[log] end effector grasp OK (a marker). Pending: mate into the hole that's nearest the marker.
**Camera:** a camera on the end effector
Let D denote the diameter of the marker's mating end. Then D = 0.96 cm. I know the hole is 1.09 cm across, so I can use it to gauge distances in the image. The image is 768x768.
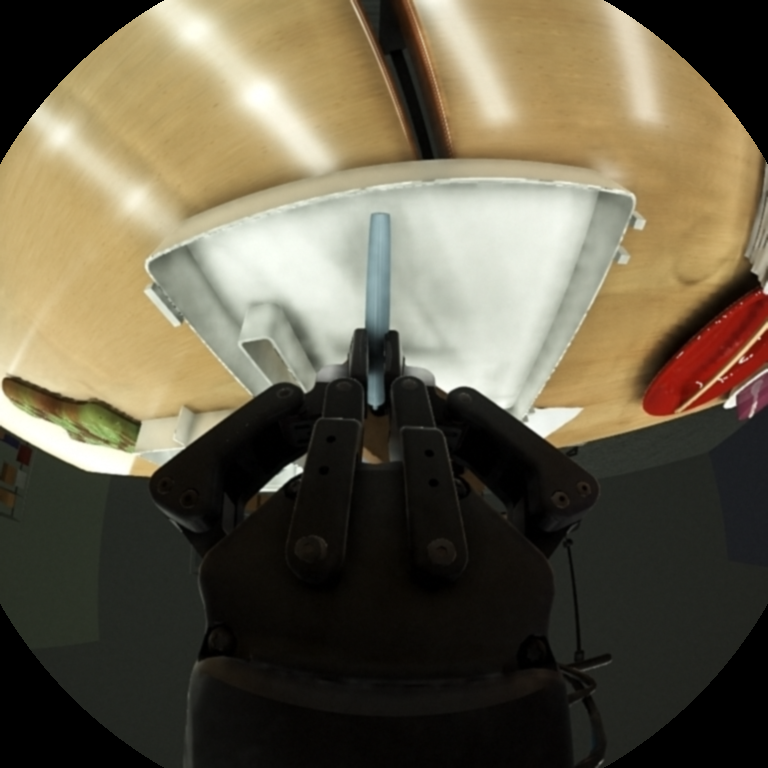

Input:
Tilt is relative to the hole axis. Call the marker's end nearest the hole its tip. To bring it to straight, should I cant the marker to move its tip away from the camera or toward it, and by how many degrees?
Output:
Tip away from the camera, 22°
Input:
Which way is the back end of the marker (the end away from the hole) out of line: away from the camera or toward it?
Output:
Away from the camera
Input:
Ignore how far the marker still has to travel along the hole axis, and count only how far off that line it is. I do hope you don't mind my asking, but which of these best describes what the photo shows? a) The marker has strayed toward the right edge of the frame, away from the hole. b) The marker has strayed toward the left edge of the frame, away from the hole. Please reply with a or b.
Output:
b
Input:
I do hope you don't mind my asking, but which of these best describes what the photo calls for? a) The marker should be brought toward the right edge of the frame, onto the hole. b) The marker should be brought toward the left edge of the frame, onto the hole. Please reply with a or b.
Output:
a
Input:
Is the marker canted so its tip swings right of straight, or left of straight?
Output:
Left
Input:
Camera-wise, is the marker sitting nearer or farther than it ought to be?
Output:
nearer
